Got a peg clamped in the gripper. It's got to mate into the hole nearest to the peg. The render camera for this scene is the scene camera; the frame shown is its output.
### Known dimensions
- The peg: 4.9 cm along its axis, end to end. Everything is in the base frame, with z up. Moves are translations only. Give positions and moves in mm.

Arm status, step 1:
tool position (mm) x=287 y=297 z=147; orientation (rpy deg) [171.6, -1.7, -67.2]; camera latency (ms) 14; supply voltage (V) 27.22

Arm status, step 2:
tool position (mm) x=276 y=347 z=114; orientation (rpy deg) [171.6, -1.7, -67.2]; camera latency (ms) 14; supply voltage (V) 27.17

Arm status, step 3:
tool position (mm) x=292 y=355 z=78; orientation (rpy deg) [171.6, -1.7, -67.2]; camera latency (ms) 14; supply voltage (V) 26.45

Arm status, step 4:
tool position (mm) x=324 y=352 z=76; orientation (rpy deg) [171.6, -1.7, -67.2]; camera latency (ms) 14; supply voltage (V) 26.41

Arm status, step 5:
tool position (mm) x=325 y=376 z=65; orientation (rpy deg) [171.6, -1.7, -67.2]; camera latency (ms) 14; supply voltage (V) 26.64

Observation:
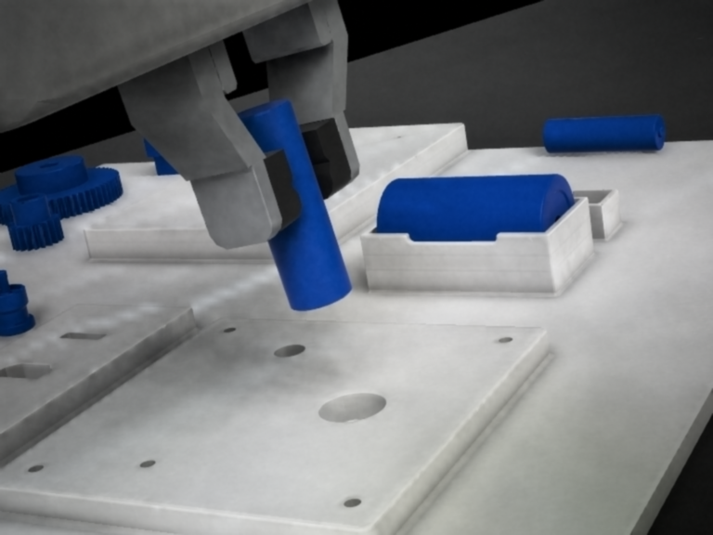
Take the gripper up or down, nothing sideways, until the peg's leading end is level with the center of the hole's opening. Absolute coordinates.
x=325 y=376 z=35
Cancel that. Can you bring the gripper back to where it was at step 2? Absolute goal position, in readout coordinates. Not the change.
x=276 y=347 z=114
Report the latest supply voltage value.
26.64 V
